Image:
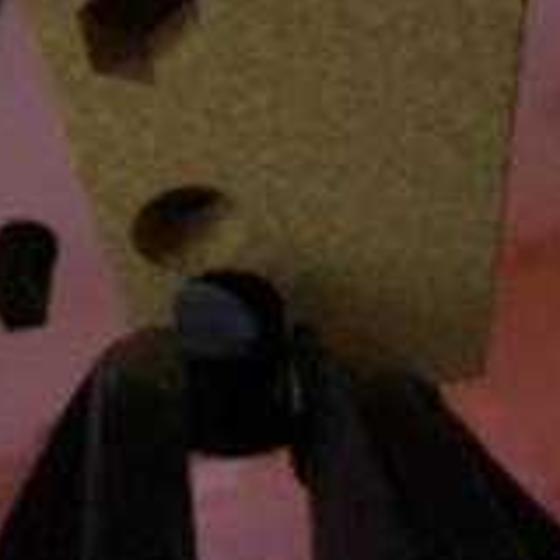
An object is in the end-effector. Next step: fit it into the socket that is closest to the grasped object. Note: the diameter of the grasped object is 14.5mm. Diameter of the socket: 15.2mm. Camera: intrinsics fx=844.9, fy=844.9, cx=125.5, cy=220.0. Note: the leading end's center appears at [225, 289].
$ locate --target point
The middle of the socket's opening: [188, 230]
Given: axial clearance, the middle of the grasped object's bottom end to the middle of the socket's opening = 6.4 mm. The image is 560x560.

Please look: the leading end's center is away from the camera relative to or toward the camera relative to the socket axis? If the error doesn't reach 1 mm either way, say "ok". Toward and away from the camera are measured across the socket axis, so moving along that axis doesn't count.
away
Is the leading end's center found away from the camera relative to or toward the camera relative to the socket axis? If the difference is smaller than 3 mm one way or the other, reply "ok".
away
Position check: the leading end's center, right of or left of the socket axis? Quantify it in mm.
right, 3.4 mm
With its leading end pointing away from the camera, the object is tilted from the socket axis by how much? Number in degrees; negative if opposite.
-8
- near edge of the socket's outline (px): [179, 186]
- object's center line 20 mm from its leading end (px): [234, 432]
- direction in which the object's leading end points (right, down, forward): [0.03, -0.78, 0.63]
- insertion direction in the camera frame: [-0.06, -0.66, 0.75]
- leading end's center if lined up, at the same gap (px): [194, 264]
